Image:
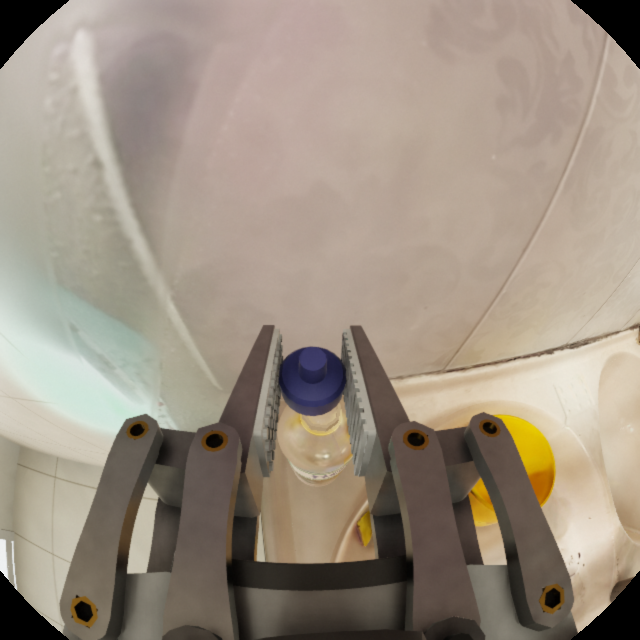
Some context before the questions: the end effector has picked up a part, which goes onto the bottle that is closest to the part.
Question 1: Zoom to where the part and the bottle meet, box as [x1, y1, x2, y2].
[260, 310, 400, 450]
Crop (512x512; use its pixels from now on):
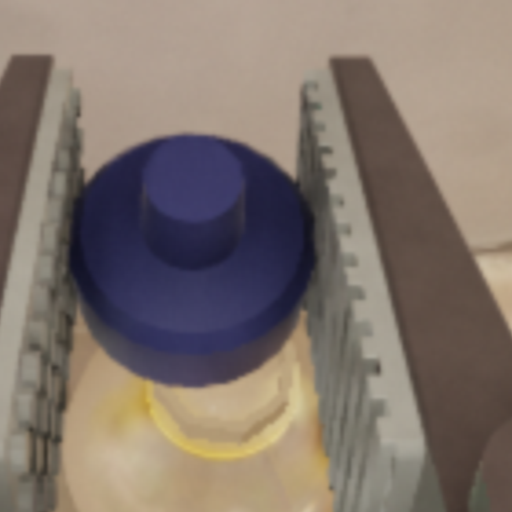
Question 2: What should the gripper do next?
Shift the part 4.4 mm right and 1.3 mm to the far side. Then guide it straight on.
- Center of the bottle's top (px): [225, 364]
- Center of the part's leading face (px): [191, 279]
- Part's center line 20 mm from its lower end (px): [192, 188]
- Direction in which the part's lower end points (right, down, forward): [-0.03, 0.62, 0.79]
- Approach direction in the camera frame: [-0.02, 0.61, 0.79]
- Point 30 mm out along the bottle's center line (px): [231, 273]
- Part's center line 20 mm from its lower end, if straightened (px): [190, 189]
